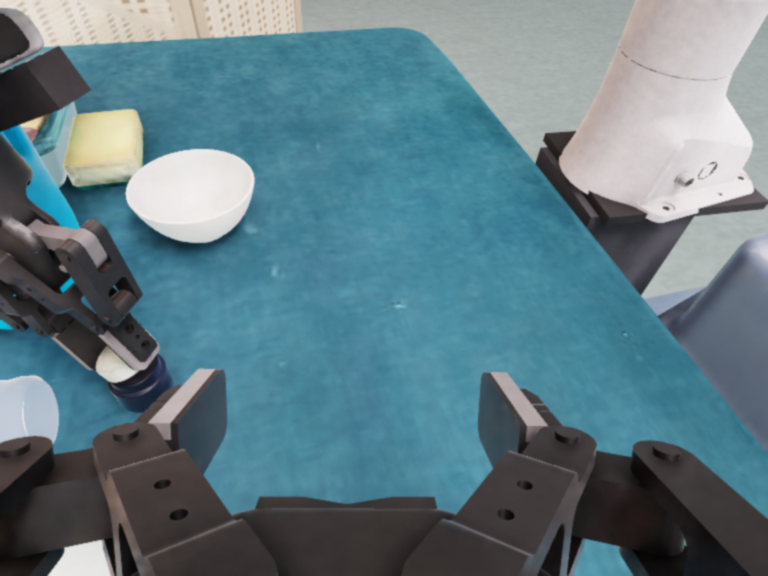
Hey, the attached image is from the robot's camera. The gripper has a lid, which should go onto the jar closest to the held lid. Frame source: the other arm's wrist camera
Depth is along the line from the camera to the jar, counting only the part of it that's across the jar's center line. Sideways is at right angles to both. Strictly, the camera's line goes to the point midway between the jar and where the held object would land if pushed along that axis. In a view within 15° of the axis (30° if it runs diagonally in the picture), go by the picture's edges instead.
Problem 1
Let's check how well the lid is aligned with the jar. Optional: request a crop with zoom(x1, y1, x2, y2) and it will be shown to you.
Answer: zoom(80, 300, 200, 420)
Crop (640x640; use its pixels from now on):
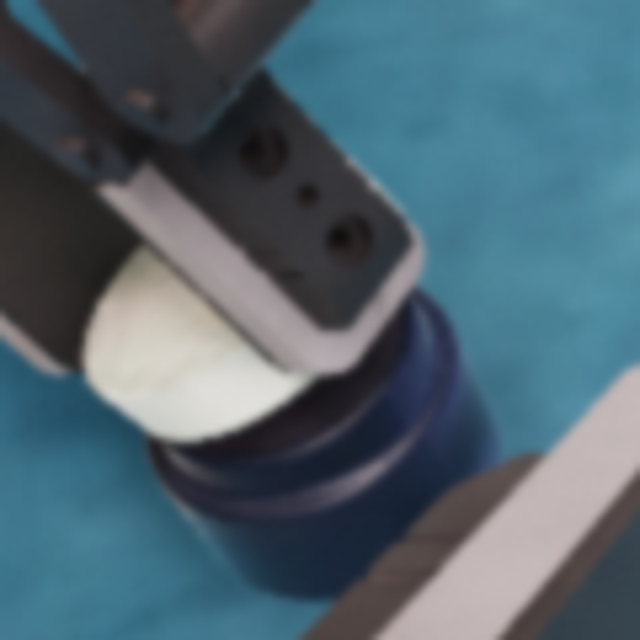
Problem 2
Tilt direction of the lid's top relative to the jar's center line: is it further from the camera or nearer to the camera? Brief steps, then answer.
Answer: If it were straight, the lid would be seen about 40° from end-on
It's seen about 61° from end-on
Its top leans 61 - 40 = 21° further from the camera, so its leading end points nearer to the camera
Answer: further
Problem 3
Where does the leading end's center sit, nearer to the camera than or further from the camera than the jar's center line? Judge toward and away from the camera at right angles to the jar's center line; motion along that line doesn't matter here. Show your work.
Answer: Leading end at [275, 313], jar at [277, 348]
Gap along the axis ≈ 9.8 mm
Pushed straight on, it lands at [299, 353]
Its miss has a component of 14.8 px nearer to the camera
Scale that way ≈ 5.82 px/mm
Offset = 14.8 / 5.82 = 2.5 mm
Answer: nearer
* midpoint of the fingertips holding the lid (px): [216, 291]
